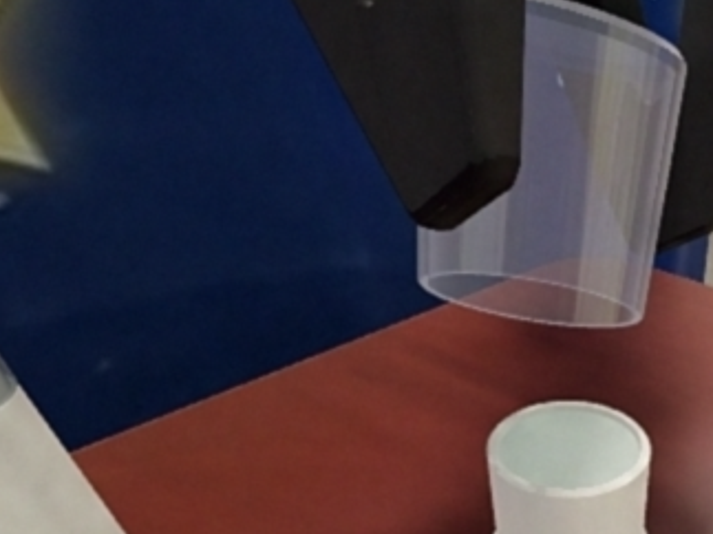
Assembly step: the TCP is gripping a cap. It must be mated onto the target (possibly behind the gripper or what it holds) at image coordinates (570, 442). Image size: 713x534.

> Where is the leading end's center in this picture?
[535, 297]

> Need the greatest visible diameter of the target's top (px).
163 px

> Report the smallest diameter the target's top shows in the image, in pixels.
94 px

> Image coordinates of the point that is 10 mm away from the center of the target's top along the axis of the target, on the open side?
[569, 378]

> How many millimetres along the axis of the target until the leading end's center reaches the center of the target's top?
20 mm

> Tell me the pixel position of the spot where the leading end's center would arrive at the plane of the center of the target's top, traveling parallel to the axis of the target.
[543, 442]

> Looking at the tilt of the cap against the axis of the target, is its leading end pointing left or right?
Left

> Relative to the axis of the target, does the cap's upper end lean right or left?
Right

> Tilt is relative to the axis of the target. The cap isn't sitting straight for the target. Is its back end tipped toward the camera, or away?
Away

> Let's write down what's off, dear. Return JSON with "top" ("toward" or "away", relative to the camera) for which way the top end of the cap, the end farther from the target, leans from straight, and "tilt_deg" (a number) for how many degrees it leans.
{"top": "away", "tilt_deg": 12}
